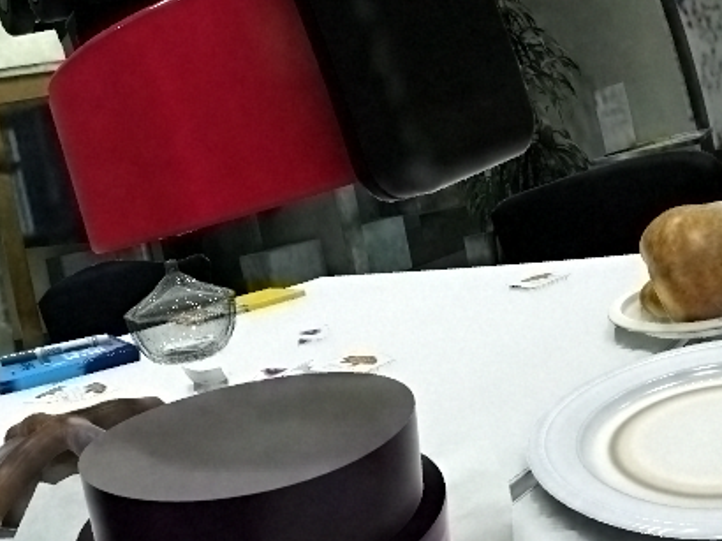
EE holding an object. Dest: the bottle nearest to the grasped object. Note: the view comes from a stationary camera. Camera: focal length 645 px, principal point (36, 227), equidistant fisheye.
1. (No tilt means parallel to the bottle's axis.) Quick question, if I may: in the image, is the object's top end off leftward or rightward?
It is off 3° leftward.
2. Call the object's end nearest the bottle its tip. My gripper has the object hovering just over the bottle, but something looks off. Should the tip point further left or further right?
Further left.
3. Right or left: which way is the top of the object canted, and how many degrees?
Left, 3 degrees
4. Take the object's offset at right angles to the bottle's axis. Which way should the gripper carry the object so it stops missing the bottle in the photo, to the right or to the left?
It should carry it to the left.
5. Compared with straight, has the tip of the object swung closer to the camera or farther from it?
farther
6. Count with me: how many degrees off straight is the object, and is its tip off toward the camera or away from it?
2 degrees, away from the camera.
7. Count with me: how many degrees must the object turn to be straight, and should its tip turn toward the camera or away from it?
2 degrees, toward the camera.
